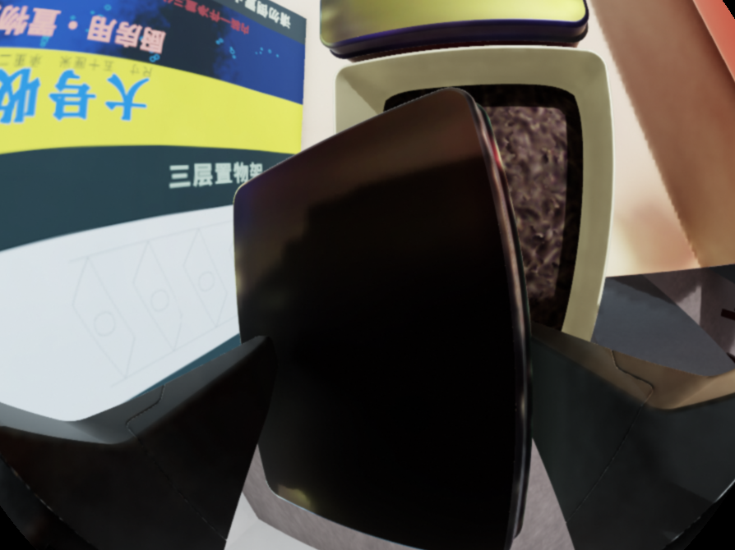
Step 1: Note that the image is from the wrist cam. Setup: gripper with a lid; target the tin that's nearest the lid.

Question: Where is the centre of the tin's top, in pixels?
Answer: (464,246)
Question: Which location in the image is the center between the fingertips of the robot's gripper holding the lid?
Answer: (384,347)
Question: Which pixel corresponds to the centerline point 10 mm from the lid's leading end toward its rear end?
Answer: (338,358)
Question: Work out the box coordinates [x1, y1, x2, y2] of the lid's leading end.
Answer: [252, 94, 519, 542]
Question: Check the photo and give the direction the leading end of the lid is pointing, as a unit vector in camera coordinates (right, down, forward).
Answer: [0.57, 0.07, 0.82]
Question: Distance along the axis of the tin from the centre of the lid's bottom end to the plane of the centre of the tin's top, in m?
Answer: Hard to tell from nearly end-on: probably 0.017 to 0.028 m. A look from the side would settle it.
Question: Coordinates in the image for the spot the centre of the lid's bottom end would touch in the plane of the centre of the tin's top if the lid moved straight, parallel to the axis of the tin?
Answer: (390,320)
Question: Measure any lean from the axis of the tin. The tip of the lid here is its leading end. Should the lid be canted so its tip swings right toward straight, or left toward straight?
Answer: Left
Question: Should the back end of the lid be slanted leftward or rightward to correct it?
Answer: It should be slanted rightward.
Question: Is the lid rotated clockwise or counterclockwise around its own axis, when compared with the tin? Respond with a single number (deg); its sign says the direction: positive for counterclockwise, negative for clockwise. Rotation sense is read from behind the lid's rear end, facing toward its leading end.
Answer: 16
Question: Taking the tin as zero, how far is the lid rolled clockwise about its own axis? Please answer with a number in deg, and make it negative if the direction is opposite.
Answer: -16
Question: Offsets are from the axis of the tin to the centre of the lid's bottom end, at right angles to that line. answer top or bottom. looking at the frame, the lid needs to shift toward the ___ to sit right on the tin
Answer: top
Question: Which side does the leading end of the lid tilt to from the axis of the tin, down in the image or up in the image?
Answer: Down
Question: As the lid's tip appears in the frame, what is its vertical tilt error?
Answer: Tip tilted down
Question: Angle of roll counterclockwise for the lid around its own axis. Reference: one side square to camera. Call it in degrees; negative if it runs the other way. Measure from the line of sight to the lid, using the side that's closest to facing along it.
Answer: -17
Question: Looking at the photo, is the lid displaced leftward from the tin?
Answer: Yes
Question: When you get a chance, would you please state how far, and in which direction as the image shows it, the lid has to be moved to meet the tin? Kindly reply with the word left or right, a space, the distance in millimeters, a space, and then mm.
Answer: right 23 mm
